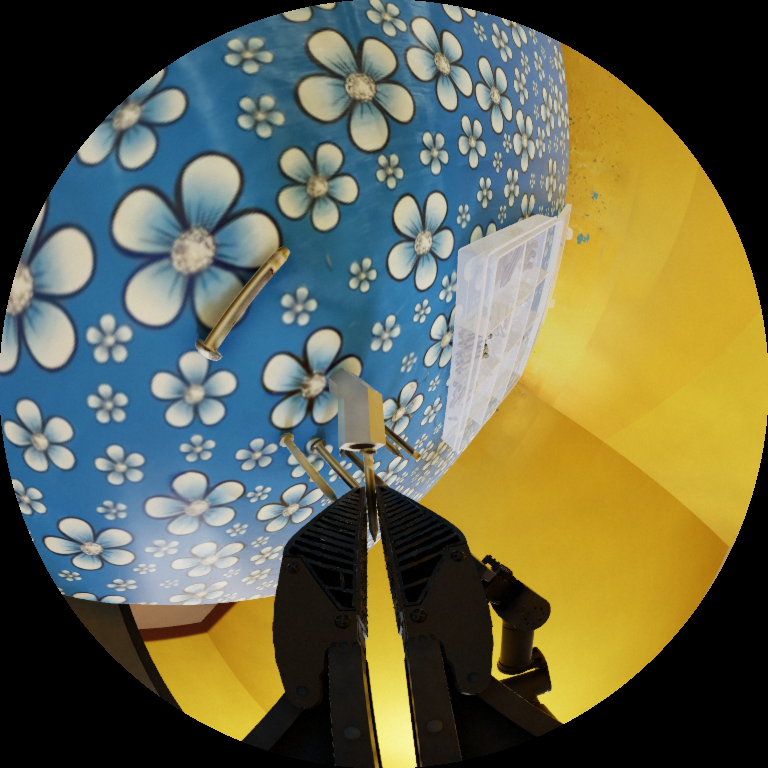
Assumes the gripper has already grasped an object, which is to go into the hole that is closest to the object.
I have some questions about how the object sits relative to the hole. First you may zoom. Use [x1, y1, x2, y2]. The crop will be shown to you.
[300, 420, 400, 520]
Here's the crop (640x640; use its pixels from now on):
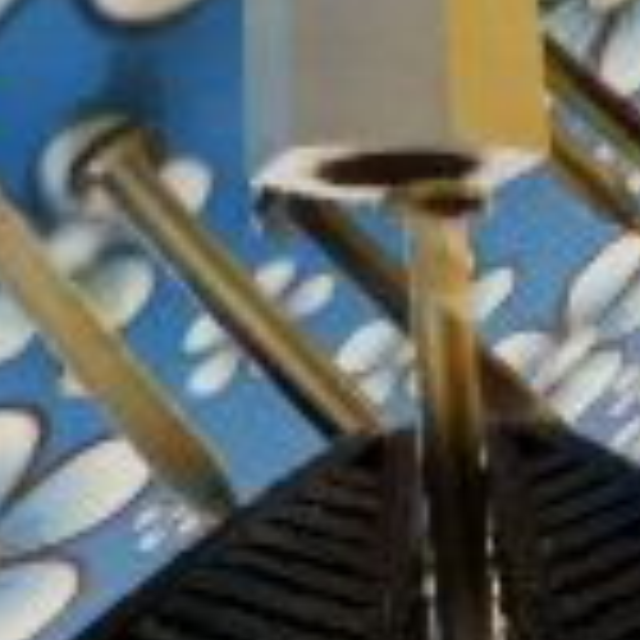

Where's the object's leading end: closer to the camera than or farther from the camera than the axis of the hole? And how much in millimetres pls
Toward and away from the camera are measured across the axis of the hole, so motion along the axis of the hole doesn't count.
Can't tell exactly from this view: somewhere between 4.0 mm closer and 6.0 mm farther. A closer look or another angle would help.

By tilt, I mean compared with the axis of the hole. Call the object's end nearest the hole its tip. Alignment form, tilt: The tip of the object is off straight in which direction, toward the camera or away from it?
The tip is off straight by 10° toward the camera.

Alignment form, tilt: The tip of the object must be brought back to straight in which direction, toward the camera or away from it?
The tip must be brought back 10° away from the camera.

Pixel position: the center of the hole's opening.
[396, 170]

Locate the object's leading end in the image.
[431, 181]

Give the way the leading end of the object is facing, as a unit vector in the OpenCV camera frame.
[-0.08, -0.96, 0.27]

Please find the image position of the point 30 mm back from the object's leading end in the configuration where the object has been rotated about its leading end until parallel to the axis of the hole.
[457, 570]
